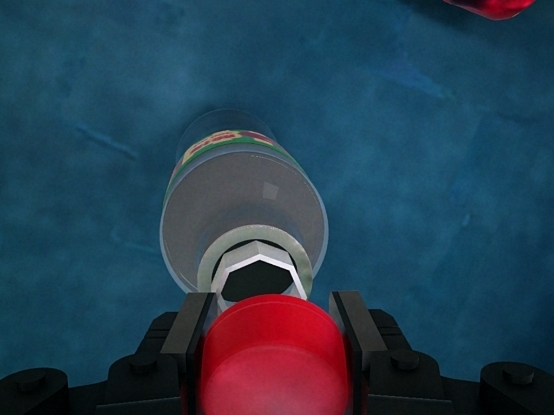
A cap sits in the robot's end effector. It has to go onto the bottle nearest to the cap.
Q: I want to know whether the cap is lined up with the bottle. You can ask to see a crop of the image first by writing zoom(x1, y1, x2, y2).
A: zoom(120, 155, 380, 415)
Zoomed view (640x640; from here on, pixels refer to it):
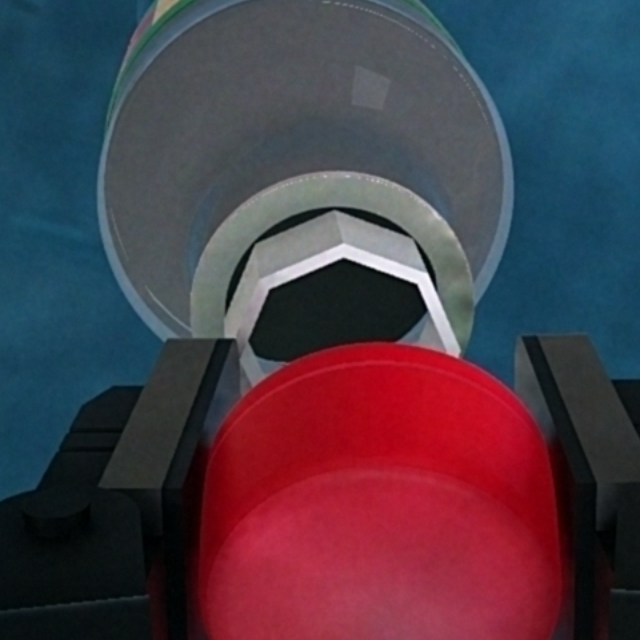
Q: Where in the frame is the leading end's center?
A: [378, 487]
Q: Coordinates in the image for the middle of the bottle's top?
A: [343, 355]
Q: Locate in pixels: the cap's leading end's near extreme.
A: [342, 343]
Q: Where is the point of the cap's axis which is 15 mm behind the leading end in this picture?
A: [380, 605]
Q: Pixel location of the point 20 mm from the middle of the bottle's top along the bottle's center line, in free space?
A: [361, 435]
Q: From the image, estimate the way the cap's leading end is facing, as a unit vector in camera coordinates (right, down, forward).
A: [-0.01, -0.42, 0.91]
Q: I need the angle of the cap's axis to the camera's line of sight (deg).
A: 38°
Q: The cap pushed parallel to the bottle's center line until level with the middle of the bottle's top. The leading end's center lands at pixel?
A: [348, 356]
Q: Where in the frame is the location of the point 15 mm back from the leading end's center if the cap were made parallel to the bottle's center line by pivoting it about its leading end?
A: [399, 574]
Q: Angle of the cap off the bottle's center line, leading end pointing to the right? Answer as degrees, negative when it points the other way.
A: +8
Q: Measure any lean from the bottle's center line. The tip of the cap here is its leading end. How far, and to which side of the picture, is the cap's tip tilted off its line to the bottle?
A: 8° to the right
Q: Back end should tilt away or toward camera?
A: toward
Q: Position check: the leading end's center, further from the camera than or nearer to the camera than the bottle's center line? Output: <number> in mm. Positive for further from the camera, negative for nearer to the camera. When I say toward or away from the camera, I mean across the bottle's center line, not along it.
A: 0
